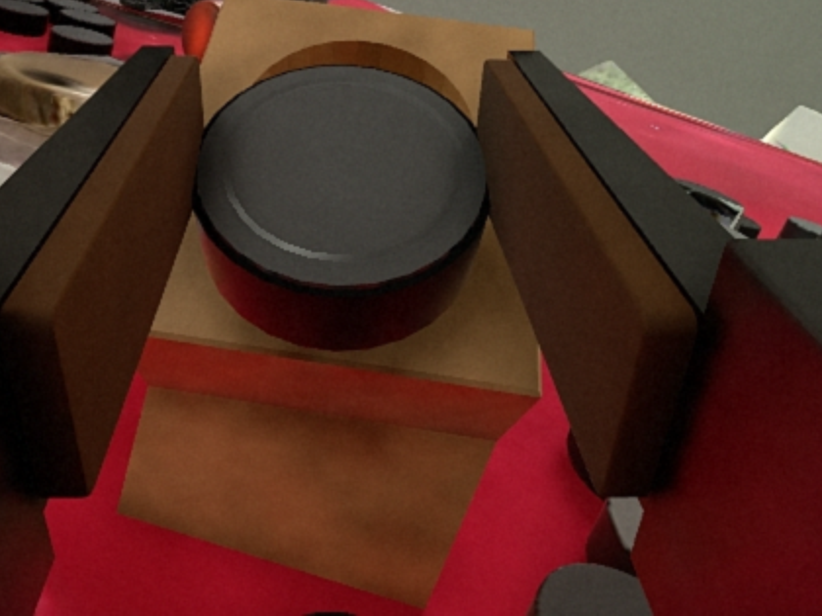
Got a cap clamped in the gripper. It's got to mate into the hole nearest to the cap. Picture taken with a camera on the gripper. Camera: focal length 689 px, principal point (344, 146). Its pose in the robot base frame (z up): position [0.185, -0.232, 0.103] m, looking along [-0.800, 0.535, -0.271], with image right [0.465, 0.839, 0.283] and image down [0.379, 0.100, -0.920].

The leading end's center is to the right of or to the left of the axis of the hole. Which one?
Left

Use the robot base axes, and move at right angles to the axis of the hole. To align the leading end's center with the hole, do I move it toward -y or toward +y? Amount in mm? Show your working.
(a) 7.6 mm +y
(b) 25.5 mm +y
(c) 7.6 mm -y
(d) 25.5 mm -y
Move to the right ≈ 1.1 mm, along [0.50, 0.84, 0.21]
Move further from the camera ≈ 23.9 mm, along [-0.73, 0.28, 0.62]
y: 1.1 × 0.84 + 23.9 × 0.28 = 7.6 mm
So: a

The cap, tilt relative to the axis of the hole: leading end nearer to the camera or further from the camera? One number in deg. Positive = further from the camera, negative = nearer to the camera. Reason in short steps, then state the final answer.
If it were straight, the cap would be seen about 27° from end-on
It's seen about 35° from end-on
Its rear end leans 35 - 27 = 8° further from the camera, so its leading end points nearer to the camera
So: -8

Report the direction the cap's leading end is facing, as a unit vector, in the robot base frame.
[-0.34, 0.44, -0.83]

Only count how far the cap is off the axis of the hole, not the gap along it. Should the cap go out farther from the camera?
Yes

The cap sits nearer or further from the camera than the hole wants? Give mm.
Nearer, 23.9 mm.

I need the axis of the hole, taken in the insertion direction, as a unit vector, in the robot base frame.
[-0.46, 0.47, -0.75]

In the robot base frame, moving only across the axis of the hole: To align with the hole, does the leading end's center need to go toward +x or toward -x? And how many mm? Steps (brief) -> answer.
Move to the right ≈ 1.1 mm, along [0.50, 0.84, 0.21]
Move further from the camera ≈ 23.9 mm, along [-0.73, 0.28, 0.62]
x: 1.1 × 0.5 + 23.9 × -0.73 = -16.9 mm
So: -x, 16.9 mm
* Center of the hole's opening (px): (355, 128)
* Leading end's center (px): (339, 232)
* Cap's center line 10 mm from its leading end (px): (341, 182)
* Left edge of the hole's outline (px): (235, 119)
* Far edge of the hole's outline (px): (362, 40)
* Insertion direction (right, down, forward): [-0.04, 0.56, 0.82]
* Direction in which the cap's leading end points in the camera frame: [-0.02, 0.68, 0.74]
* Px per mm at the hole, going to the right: 6.2
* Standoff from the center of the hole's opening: 10.1 mm
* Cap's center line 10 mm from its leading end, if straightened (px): (342, 192)
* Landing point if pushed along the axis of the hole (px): (337, 265)
